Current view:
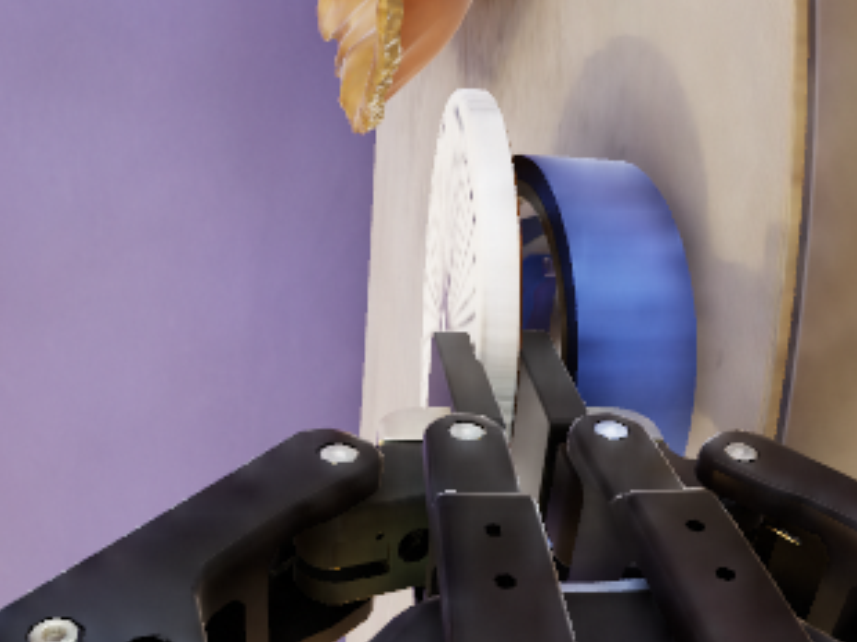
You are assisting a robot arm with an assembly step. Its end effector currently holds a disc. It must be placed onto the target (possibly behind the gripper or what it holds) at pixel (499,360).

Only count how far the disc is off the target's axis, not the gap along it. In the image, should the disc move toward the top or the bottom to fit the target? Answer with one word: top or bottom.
bottom
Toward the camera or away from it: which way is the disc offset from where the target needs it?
Toward
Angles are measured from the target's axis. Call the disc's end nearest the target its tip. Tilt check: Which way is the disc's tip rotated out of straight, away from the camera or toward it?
The tip is rotated 7° toward the camera.
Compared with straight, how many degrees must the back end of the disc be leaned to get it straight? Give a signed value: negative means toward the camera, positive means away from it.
-7°
